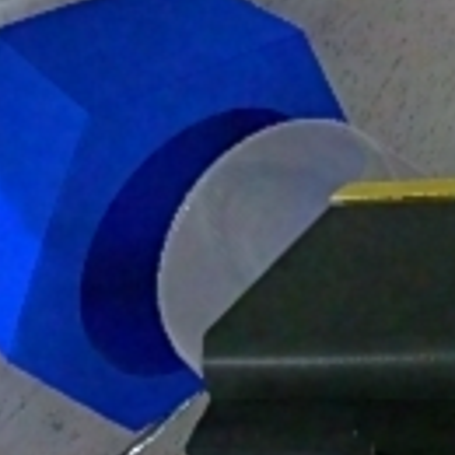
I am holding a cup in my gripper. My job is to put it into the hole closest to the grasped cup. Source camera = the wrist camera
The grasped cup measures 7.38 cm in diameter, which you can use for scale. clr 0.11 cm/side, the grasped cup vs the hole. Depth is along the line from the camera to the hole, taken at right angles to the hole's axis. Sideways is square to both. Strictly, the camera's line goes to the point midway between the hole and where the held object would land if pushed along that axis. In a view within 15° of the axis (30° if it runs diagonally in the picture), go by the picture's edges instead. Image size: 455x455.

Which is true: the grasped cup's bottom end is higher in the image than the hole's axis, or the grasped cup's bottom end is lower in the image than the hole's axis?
higher
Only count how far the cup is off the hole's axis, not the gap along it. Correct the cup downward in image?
Yes
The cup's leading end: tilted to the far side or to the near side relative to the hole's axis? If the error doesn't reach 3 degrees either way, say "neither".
far side
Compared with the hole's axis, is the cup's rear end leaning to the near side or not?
yes
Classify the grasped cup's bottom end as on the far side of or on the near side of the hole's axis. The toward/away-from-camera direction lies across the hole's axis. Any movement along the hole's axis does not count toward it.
far side
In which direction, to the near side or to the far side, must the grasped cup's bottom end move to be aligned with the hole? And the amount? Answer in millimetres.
near side, 13 mm
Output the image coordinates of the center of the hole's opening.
(209, 249)
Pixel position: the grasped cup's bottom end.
(289, 258)
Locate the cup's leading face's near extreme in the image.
(196, 180)
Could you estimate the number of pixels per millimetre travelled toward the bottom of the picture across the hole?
4.0
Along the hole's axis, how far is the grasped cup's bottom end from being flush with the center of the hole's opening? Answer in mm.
12 mm
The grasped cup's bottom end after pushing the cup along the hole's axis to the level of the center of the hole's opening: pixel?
(258, 235)
